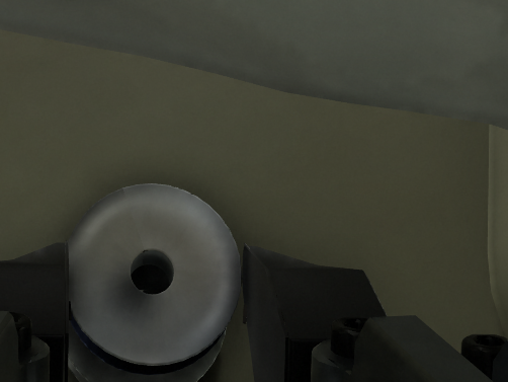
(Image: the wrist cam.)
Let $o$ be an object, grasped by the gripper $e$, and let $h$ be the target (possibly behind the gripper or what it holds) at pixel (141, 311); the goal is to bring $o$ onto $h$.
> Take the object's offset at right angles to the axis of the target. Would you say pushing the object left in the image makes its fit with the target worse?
No
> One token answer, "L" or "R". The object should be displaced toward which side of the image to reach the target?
L
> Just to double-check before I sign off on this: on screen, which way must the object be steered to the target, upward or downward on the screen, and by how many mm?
Downward, 3.3 mm
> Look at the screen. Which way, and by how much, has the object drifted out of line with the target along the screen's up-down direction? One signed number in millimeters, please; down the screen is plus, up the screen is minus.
-3.3 mm
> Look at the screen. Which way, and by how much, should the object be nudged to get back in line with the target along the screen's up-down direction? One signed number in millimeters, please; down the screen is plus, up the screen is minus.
+3.3 mm
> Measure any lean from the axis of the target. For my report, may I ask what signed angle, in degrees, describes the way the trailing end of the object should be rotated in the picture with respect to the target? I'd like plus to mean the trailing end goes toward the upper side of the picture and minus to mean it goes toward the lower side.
-2°
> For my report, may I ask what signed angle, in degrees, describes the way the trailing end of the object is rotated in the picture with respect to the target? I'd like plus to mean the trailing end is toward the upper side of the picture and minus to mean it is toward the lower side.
+2°
